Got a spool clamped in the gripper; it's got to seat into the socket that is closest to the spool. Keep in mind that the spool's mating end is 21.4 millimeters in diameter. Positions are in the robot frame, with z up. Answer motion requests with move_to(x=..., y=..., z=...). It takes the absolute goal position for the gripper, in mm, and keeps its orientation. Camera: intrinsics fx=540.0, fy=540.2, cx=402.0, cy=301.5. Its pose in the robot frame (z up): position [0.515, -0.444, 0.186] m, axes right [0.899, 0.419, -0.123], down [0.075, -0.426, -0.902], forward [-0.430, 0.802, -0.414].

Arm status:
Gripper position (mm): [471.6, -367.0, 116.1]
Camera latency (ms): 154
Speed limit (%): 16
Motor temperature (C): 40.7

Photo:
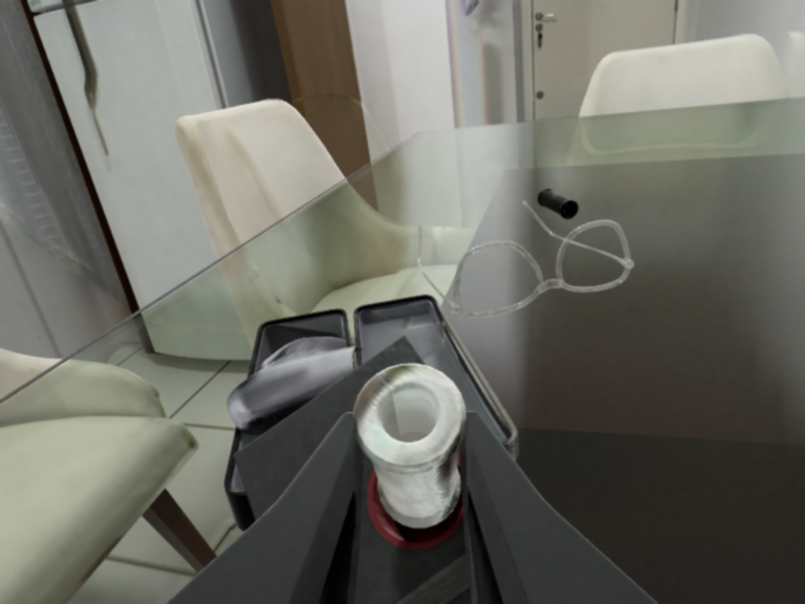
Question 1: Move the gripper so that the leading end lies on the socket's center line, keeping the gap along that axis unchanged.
move_to(x=467.9, y=-366.7, z=116.3)
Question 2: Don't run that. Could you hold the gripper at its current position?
move_to(x=471.6, y=-367.0, z=116.1)
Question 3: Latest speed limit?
16%
